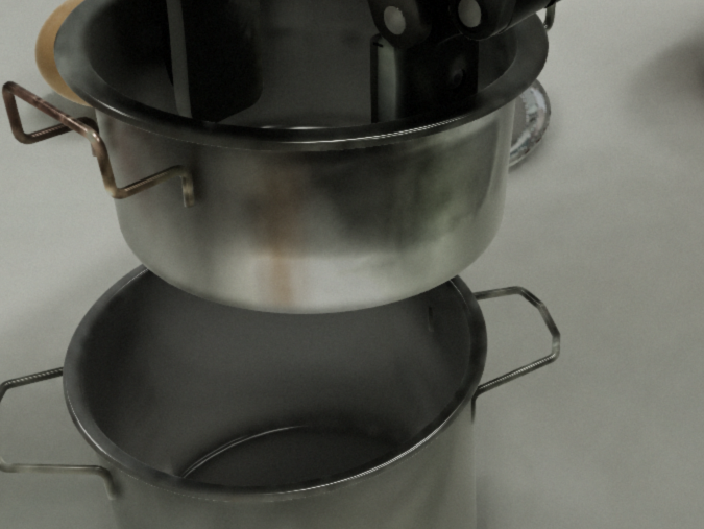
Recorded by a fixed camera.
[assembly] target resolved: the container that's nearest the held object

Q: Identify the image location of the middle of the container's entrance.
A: (277,342)
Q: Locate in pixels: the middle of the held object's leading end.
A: (314,216)
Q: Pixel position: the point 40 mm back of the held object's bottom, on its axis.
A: (307,52)
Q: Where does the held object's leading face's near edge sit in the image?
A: (332,318)
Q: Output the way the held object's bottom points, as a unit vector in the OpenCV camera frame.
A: [-0.04, 0.82, 0.57]
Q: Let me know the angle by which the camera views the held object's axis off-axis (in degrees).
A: 60°
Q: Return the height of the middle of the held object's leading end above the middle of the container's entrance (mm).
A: 24.4 mm
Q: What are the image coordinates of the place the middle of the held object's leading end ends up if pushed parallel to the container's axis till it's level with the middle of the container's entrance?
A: (324,299)
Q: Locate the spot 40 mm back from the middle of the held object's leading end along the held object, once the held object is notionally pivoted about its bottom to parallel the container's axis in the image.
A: (296,60)
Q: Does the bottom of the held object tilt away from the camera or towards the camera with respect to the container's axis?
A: towards
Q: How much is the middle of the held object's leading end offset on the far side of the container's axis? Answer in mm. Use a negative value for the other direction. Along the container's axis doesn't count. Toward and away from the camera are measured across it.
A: 13.6
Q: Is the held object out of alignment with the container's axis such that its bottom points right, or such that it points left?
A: left
